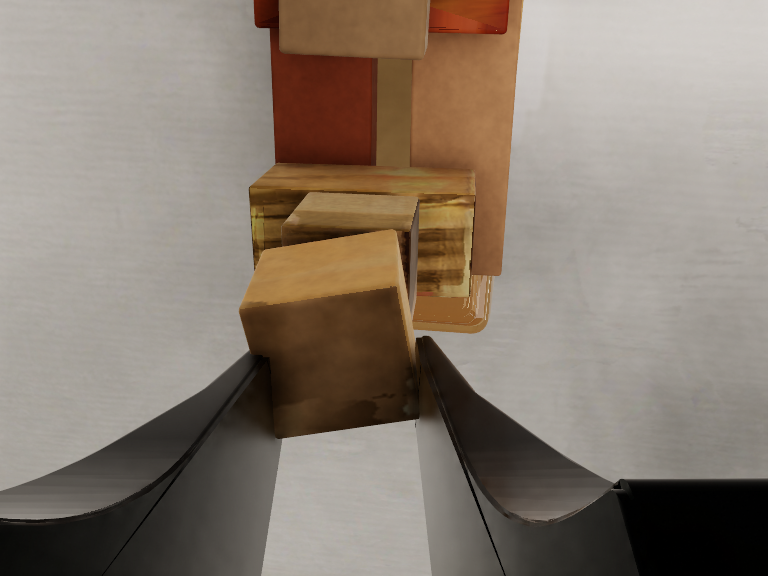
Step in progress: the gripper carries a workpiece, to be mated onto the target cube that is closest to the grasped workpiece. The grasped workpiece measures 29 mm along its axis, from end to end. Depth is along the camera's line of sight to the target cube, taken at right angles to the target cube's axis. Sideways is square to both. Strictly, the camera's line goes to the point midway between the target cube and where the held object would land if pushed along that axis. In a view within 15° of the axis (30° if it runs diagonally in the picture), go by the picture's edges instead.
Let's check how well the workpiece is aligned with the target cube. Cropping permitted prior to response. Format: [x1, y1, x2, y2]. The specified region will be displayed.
[220, 180, 500, 460]
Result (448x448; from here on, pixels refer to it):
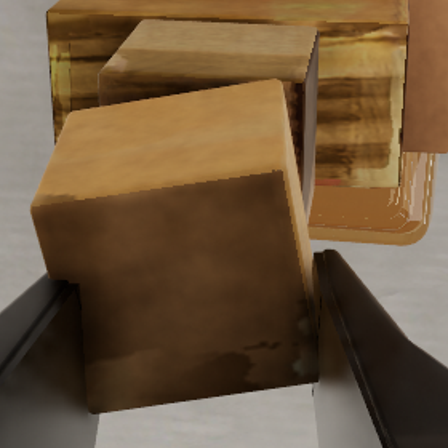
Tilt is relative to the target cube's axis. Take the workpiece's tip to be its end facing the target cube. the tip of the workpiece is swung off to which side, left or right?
left
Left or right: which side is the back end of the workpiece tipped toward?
Right
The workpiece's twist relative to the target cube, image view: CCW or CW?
CCW
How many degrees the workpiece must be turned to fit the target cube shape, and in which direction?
10° clockwise
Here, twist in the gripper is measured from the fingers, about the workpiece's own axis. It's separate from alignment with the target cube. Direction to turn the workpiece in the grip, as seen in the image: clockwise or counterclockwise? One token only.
clockwise
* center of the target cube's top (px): (200, 174)
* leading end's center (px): (194, 190)
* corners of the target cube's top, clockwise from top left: (94, 70), (306, 80), (301, 273), (103, 260)
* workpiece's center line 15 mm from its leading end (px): (188, 241)
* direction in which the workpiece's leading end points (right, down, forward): [0.00, -0.42, 0.91]
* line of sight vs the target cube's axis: 24°
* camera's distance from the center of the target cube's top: 16.0 cm
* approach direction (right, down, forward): [0.11, -0.38, 0.92]
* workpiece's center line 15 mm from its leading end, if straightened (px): (174, 237)
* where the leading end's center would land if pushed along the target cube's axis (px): (199, 177)
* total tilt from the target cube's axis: 7°
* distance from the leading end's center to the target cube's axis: 0 mm
